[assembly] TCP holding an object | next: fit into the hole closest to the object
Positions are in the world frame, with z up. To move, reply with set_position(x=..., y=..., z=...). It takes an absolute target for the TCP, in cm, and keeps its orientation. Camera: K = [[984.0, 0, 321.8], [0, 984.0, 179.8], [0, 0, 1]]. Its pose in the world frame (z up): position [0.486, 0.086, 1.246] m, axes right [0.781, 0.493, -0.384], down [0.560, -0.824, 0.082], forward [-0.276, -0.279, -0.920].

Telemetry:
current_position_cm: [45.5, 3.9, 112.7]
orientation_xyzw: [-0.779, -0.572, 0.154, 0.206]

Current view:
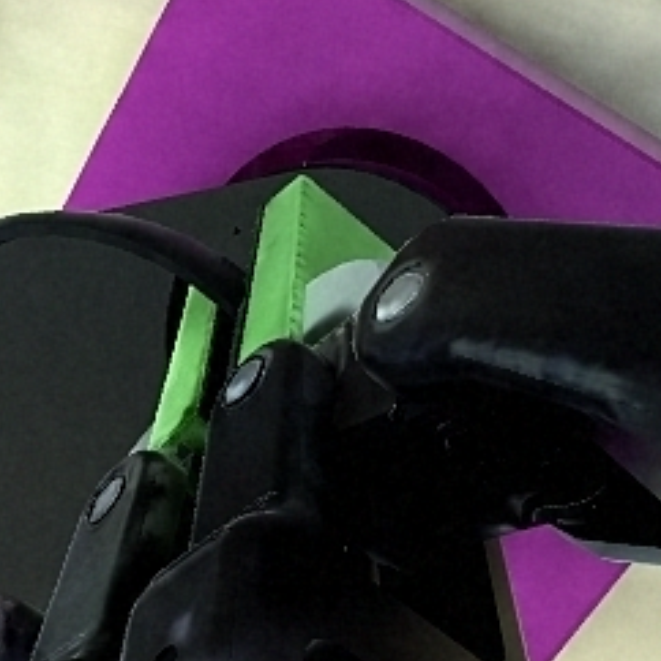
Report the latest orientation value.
[-0.779, -0.572, 0.154, 0.206]
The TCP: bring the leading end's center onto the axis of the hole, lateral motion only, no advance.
set_position(x=45.2, y=4.4, z=112.7)
